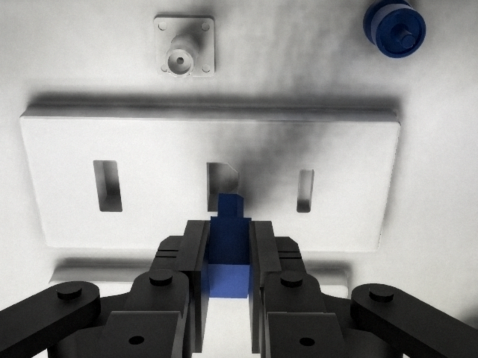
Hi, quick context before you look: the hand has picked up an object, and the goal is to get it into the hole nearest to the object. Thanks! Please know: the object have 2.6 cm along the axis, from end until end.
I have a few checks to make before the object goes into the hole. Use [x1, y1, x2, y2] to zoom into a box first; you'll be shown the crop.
[120, 140, 310, 330]
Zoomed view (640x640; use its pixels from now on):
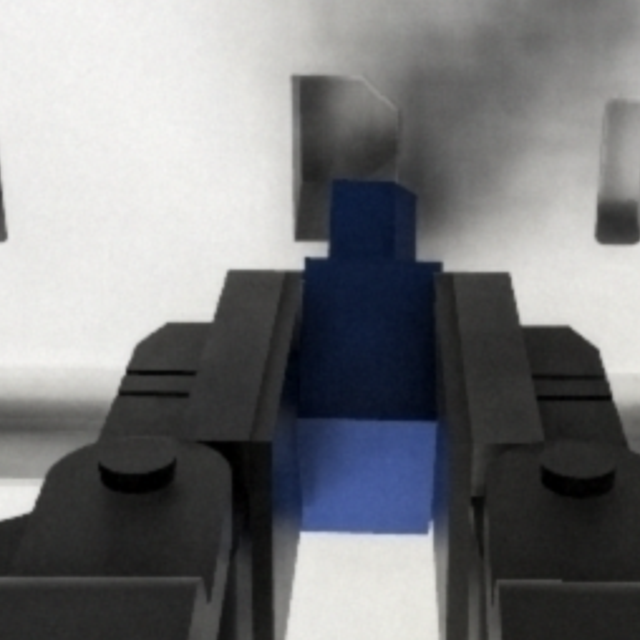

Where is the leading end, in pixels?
(371, 232)

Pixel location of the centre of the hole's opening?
(345, 161)

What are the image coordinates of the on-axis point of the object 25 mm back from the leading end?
(366, 466)

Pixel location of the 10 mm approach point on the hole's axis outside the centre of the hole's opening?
(341, 217)

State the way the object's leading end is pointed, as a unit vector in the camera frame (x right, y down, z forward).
[0.01, -0.78, 0.63]

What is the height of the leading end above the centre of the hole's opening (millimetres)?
4.4 mm

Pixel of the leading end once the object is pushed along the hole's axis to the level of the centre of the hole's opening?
(372, 208)

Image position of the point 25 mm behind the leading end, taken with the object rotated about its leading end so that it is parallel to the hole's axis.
(365, 396)

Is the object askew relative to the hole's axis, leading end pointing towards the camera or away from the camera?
towards

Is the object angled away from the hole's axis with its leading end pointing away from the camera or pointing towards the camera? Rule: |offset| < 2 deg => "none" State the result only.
towards

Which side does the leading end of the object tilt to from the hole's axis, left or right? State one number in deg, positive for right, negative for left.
-1

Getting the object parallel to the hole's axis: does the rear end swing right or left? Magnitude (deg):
left, 1 deg

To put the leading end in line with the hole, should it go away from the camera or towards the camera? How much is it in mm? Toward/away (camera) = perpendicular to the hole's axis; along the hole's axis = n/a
towards, 5.2 mm
